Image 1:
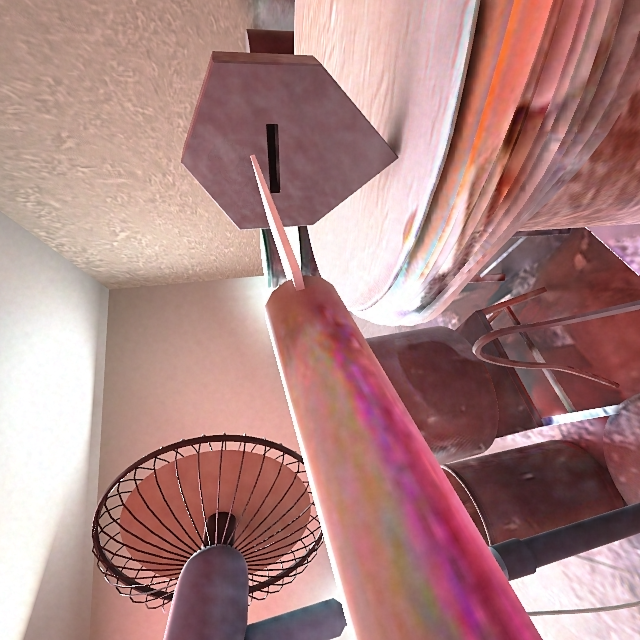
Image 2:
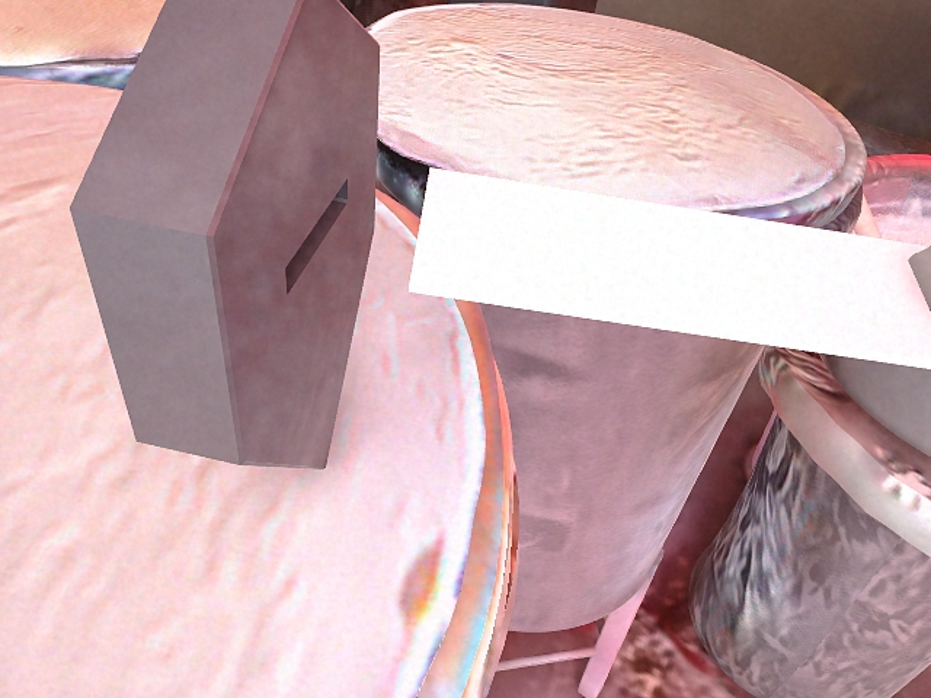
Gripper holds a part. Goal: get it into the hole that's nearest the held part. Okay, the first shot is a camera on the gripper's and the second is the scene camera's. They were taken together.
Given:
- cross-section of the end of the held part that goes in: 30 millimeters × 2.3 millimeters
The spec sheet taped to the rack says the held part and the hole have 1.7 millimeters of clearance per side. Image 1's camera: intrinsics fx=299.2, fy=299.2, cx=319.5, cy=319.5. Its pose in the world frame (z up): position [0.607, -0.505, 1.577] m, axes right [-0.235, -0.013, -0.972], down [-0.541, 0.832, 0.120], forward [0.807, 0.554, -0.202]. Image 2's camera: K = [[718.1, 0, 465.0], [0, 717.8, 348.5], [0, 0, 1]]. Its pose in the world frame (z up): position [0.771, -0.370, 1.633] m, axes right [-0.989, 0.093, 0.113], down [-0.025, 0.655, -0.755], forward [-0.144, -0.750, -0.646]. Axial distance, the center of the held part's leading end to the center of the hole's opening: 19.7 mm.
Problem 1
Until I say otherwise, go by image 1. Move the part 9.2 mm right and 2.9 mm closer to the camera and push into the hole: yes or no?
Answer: No. Swing the part's tail end 4° left and 7° farther from the camera, pivoting on its leading end. Twist it 10° clockwise, as seen from its tail end. Then make that move, and push it straight in.

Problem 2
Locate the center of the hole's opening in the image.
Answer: [273, 161]

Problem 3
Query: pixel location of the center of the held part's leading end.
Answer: [261, 189]

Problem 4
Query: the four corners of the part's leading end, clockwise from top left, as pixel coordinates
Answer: [250, 155], [254, 154], [271, 218], [267, 219]

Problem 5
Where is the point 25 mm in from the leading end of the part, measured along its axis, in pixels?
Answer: [269, 209]

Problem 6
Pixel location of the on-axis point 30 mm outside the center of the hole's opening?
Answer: [282, 189]

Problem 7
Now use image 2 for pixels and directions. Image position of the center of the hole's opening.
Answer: [319, 231]

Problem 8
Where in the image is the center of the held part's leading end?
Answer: [420, 225]

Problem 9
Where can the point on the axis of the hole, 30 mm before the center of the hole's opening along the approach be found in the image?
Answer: [477, 263]

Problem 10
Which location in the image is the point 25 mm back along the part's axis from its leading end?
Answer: [562, 249]

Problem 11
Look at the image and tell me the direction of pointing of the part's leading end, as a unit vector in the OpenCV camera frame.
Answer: [-0.99, -0.15, -0.07]

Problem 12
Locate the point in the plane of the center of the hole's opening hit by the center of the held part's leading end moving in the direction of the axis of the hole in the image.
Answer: [309, 203]

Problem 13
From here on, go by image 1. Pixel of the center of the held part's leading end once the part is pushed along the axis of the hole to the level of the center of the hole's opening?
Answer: [257, 170]
